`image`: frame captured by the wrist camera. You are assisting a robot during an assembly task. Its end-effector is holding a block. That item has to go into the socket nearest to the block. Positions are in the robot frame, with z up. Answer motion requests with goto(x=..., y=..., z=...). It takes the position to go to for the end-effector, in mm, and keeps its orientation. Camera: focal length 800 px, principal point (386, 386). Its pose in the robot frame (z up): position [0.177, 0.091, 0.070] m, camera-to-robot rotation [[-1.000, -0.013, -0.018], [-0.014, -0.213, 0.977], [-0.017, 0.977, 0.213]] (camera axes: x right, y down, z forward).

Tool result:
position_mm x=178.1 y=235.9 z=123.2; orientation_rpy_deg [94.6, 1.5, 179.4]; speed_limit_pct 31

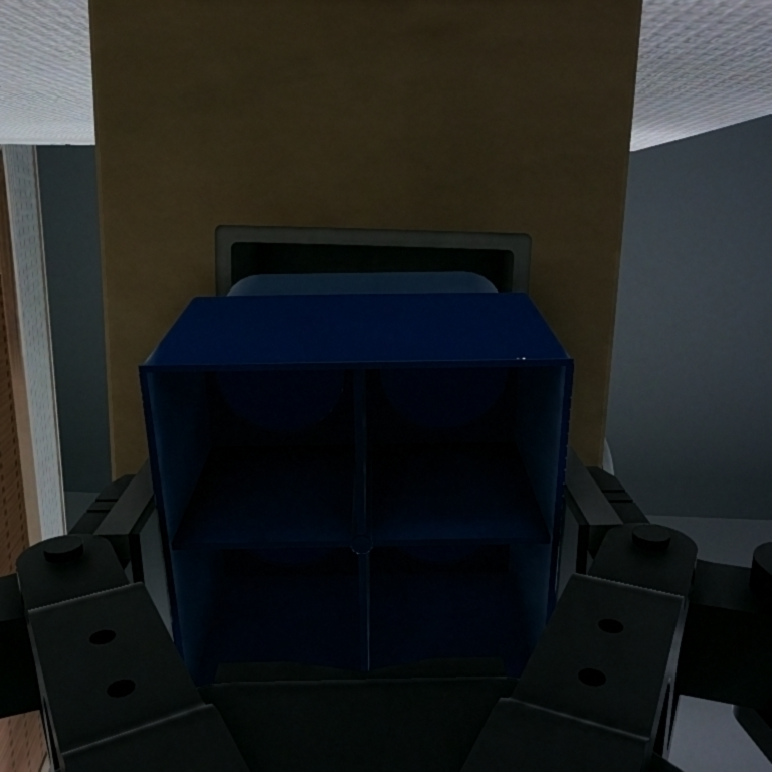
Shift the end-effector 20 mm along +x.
goto(x=198.1, y=235.9, z=123.2)

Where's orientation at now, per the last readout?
[94.6, 1.5, 179.4]

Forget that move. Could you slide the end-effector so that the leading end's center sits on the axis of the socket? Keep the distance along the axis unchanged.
goto(x=178.0, y=235.9, z=120.5)
